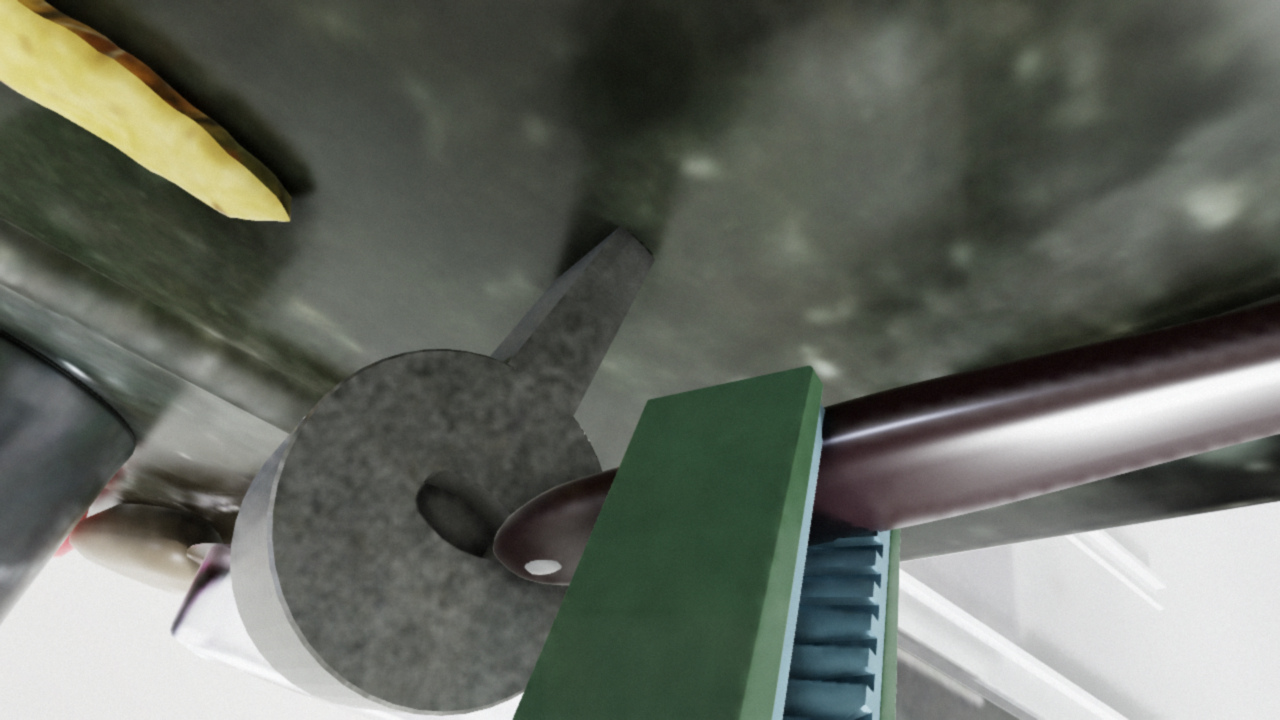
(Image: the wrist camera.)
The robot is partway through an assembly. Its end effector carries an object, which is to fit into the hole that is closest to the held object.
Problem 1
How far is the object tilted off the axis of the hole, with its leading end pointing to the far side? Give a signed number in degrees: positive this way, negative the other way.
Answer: -19

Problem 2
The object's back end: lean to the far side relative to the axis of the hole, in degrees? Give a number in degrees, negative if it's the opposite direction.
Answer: 19

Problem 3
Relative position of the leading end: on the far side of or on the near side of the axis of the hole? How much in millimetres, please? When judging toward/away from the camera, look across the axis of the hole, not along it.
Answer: Far side, 2.4 mm

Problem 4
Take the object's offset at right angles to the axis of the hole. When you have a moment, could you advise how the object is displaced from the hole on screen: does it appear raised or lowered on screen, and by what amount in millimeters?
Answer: Lowered, 8.4 mm

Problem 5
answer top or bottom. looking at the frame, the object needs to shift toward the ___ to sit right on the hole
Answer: top
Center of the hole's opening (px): (467, 514)
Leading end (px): (506, 555)
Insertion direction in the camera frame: [-0.60, 0.34, 0.73]
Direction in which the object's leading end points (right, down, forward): [-0.82, 0.32, 0.48]
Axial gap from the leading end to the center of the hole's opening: 4.5 mm
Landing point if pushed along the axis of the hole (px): (494, 558)
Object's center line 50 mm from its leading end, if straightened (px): (710, 496)
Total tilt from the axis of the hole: 19°
